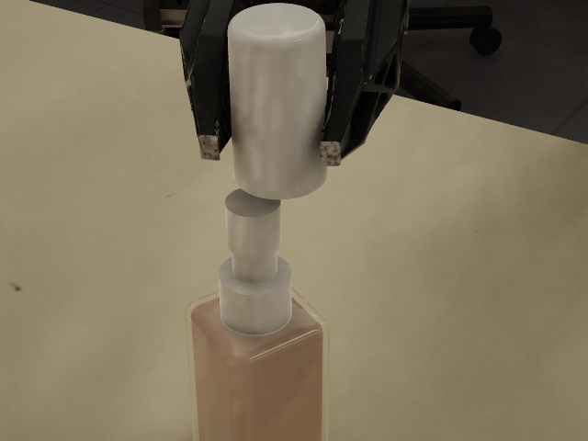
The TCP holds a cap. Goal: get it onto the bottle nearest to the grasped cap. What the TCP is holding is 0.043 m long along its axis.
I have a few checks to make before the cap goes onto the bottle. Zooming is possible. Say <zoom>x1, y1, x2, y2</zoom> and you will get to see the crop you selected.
<zoom>190, 0, 480, 290</zoom>
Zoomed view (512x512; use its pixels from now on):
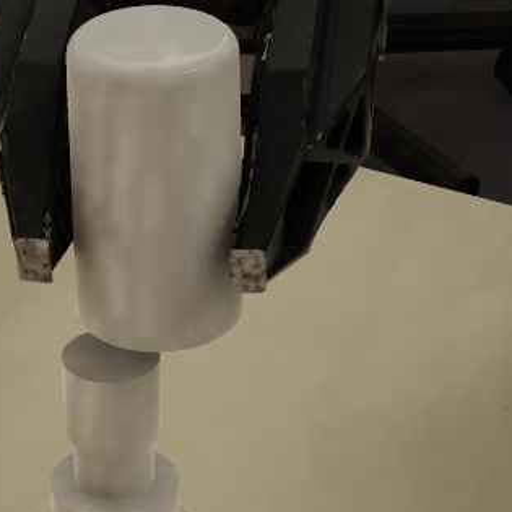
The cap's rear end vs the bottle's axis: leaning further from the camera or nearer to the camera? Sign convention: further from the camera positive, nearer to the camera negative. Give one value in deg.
0
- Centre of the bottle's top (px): (110,350)
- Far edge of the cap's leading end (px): (158,264)
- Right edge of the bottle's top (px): (160,349)
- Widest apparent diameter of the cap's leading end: 167 px
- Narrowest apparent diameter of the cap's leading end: 88 px
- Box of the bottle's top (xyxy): [61, 323, 160, 378]
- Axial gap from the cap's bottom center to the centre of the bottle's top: 7.5 mm
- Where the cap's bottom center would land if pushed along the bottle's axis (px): (160,350)
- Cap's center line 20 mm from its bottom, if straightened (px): (158,185)
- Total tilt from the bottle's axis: 1°
